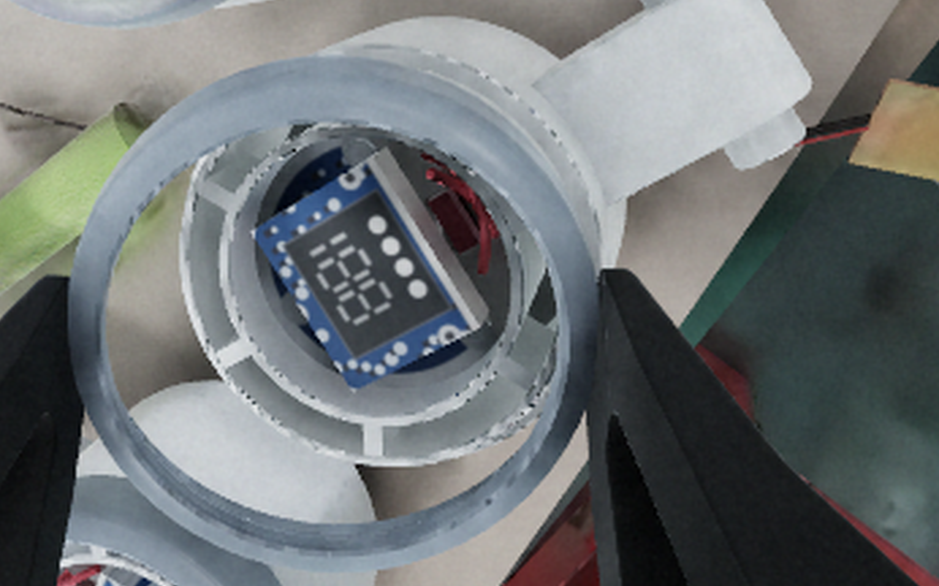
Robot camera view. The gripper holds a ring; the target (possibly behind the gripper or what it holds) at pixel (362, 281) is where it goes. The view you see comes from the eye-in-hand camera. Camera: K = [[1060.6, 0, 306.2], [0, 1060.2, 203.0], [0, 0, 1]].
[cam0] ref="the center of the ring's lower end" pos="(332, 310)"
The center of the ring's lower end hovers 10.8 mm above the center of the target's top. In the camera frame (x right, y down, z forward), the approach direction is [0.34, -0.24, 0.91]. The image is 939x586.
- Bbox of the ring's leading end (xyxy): [80, 54, 592, 534]
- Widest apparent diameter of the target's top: 412 px
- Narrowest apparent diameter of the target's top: 371 px
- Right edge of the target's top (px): (573, 306)
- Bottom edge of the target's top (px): (360, 467)
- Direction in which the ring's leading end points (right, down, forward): [0.06, -0.28, 0.96]
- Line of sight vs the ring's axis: 22°
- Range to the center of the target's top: 13.4 cm
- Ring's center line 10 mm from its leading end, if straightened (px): (303, 341)
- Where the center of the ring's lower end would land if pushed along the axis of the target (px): (359, 281)
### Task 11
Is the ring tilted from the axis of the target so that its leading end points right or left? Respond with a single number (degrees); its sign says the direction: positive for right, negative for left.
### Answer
-16
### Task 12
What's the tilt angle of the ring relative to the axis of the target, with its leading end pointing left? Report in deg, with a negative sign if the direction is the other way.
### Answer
16
